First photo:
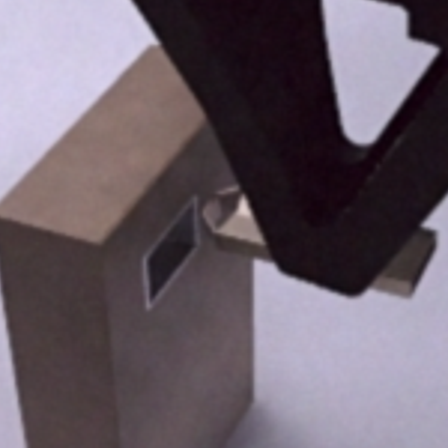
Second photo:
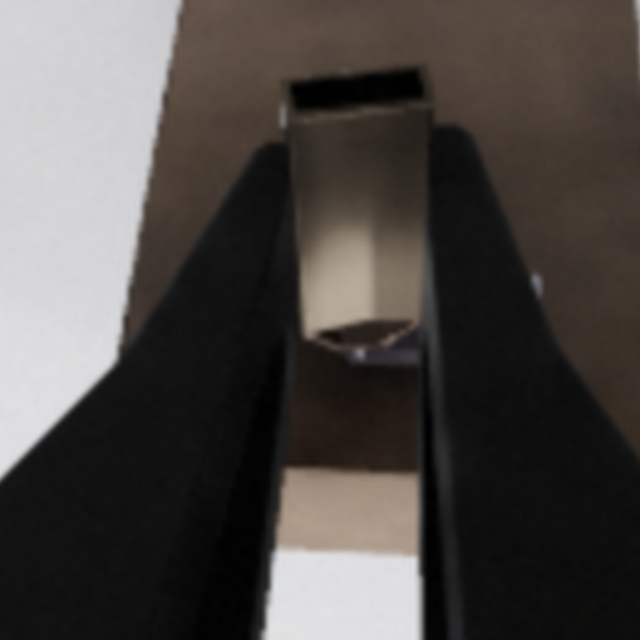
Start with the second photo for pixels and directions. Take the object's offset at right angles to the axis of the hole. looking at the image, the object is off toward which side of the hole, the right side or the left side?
the left side
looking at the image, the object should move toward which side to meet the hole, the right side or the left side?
the right side
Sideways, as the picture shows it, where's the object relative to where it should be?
Too far left
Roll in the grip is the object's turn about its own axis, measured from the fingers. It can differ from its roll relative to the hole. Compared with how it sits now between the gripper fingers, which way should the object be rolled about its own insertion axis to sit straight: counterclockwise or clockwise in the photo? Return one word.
clockwise
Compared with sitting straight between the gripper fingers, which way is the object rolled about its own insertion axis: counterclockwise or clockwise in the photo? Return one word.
counterclockwise
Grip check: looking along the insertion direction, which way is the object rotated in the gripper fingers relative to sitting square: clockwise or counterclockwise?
Counterclockwise
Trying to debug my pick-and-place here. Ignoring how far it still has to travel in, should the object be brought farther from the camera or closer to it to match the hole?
Farther
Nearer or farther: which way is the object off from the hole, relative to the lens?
Nearer
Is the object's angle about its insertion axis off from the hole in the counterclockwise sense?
Yes.
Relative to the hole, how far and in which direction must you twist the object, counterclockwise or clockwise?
Twist it 11° clockwise.
